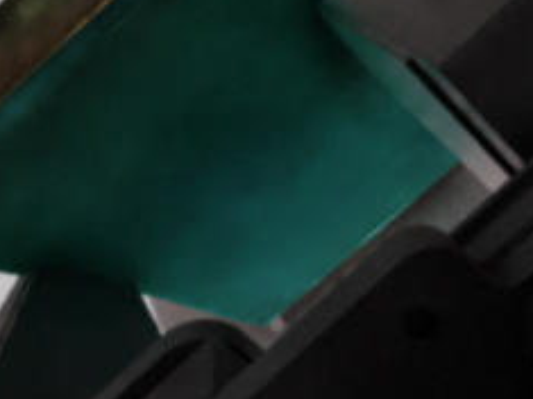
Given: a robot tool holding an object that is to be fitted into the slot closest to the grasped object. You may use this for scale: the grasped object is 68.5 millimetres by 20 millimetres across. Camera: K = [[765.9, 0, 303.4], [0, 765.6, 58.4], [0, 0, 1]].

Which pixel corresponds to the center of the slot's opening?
(350, 210)
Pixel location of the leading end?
(346, 210)
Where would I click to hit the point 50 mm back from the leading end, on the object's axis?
(251, 155)
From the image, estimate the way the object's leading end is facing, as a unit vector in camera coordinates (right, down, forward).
[0.43, 0.38, 0.82]
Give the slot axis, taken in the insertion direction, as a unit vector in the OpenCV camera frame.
[0.26, 0.22, 0.94]
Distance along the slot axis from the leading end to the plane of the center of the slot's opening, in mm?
Can't tell exactly when looking along the axis: roughly 0 to 15 mm. A side view would settle it.
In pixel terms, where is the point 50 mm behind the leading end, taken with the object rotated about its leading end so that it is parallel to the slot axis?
(292, 202)
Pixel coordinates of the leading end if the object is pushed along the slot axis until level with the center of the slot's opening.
(349, 210)
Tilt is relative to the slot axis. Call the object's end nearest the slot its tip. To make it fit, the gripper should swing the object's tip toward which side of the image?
Left
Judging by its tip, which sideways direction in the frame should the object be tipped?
Left
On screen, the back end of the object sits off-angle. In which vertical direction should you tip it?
Down
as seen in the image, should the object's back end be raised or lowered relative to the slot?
it should be lowered.
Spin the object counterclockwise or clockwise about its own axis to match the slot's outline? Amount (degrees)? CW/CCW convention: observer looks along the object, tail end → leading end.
counterclockwise, 1.4 degrees
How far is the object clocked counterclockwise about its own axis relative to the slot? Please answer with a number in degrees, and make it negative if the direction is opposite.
-1.4
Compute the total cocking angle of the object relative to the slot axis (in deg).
15.0 degrees
